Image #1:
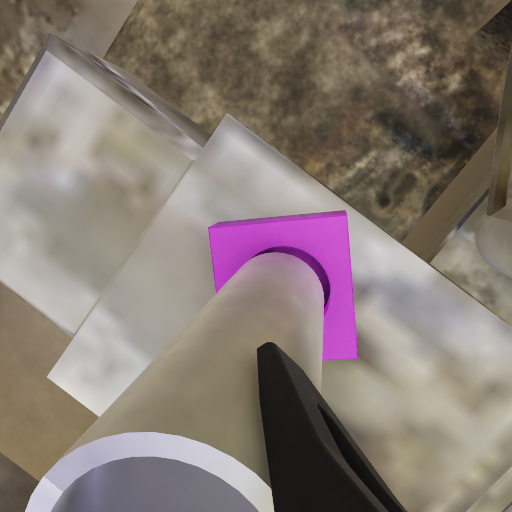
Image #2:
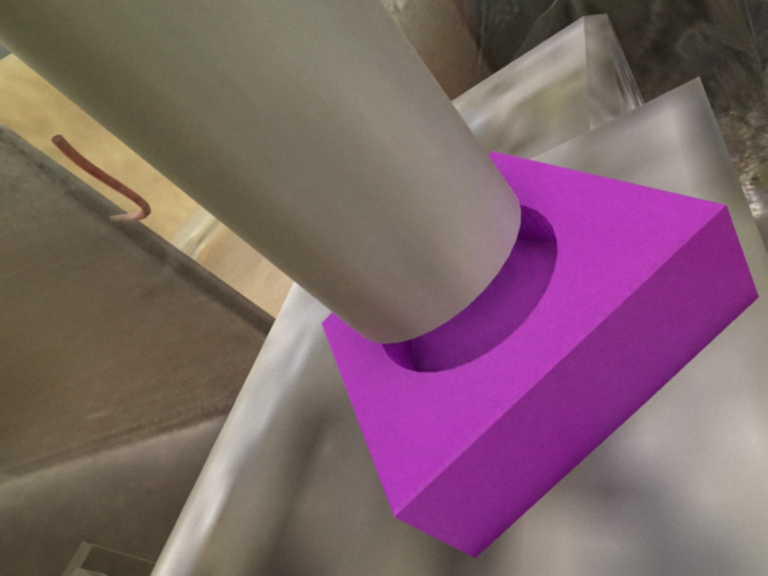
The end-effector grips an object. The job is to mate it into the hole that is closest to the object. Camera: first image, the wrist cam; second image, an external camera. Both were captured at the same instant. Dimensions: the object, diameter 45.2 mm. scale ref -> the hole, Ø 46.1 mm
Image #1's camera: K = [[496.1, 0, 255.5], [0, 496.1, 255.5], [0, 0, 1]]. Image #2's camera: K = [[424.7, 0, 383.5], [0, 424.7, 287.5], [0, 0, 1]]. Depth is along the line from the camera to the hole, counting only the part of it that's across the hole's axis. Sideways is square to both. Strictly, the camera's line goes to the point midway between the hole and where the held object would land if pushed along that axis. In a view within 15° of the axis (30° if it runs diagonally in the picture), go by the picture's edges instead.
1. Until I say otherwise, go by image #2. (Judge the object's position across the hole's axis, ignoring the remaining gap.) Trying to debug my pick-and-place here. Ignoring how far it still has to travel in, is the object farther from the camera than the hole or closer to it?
Farther
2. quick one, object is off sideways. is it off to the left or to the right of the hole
to the left
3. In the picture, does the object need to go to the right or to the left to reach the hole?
It needs to go to the right.
